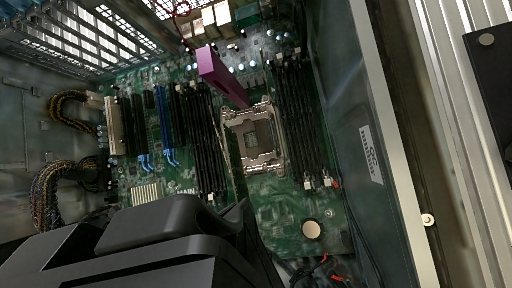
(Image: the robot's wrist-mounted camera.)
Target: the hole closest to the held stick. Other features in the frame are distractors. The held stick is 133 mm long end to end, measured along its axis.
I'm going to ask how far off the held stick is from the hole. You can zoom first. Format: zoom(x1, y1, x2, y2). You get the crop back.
zoom(140, 40, 300, 200)
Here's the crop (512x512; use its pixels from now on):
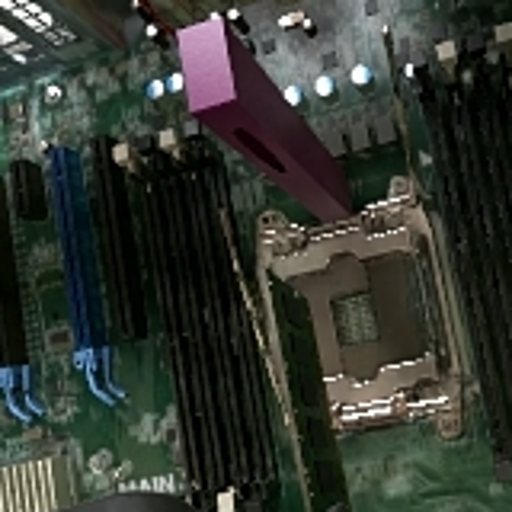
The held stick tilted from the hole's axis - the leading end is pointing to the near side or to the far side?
far side
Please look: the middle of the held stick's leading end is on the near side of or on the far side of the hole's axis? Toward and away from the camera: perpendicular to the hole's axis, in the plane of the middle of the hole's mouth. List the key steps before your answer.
Leading end at (286, 285), hole at (262, 152)
Gap along the axis ≈ 35.7 mm
Pushed straight in, it lands at (263, 161)
Its miss has a component of 9.2 px to the far side
Scale that way ≈ 1.51 px/mm
Offset = 9.2 / 1.51 = 6.1 mm
=> far side
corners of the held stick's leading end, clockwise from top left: (259, 268), (264, 266), (308, 299), (303, 300)
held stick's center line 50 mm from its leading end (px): (322, 467)
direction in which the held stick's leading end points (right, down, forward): [-0.22, -0.94, 0.27]
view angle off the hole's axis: 66°
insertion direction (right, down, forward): [-0.19, -0.98, 0.10]
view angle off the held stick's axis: 68°
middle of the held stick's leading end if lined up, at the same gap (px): (285, 280)
